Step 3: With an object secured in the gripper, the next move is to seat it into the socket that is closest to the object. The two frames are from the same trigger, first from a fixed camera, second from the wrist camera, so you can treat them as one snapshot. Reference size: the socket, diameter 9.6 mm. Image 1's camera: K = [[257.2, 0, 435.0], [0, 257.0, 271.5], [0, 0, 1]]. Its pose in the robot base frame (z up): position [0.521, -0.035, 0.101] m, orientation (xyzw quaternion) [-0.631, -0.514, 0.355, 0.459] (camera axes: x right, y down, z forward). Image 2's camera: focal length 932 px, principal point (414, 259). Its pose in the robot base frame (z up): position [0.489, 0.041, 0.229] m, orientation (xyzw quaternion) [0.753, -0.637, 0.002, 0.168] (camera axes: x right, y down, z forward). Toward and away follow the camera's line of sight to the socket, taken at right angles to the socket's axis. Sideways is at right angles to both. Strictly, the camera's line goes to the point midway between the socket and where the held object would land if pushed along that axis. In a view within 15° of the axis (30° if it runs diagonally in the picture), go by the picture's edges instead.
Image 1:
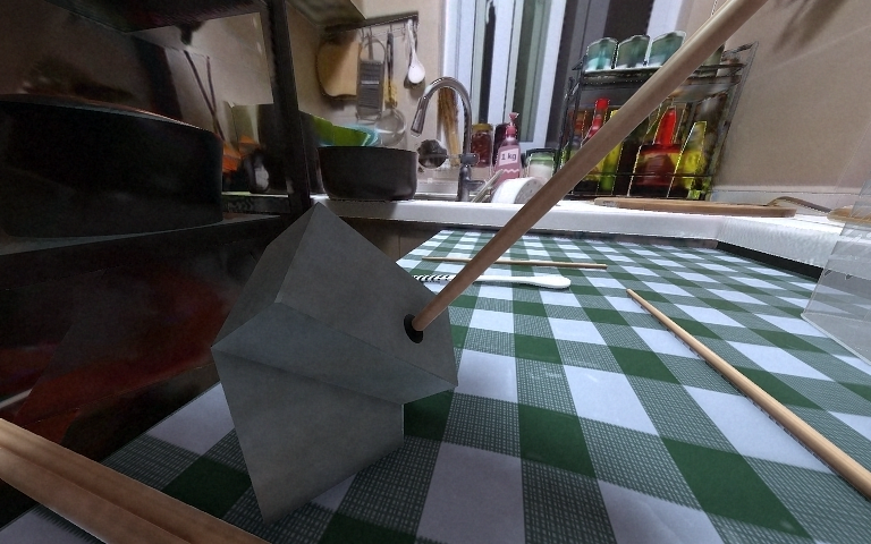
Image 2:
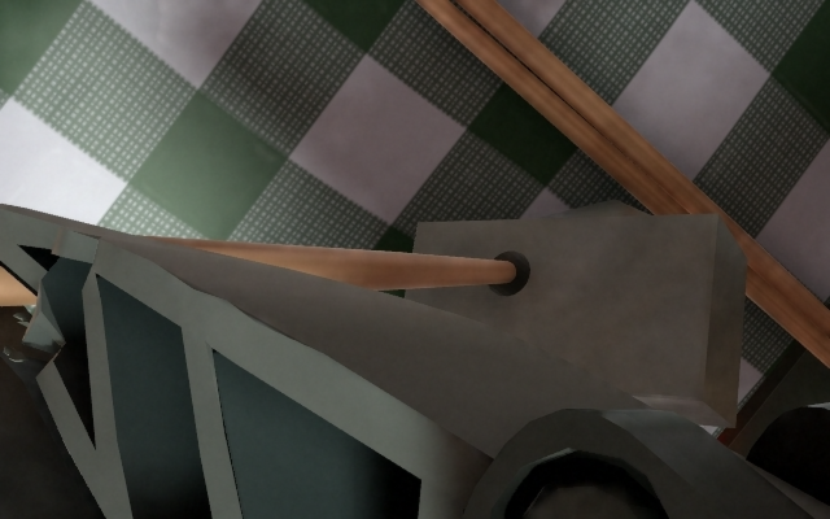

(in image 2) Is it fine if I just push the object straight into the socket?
No. Tilt the object's tail end 12 degrees toward the top of the picture and 15 degrees away from the viewer, pivoting on its leading end. Then slide it straight in.
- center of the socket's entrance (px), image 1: (413, 328)
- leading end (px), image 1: (415, 327)
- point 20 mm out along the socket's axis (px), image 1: (468, 302)
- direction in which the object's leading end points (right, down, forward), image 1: [-0.68, 0.70, 0.22]
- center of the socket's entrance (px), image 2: (508, 273)
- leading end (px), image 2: (507, 272)
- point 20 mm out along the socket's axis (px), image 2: (462, 238)
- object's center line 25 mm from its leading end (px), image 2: (457, 271)
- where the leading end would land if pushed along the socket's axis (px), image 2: (509, 273)
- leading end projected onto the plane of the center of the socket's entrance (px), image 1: (413, 328)
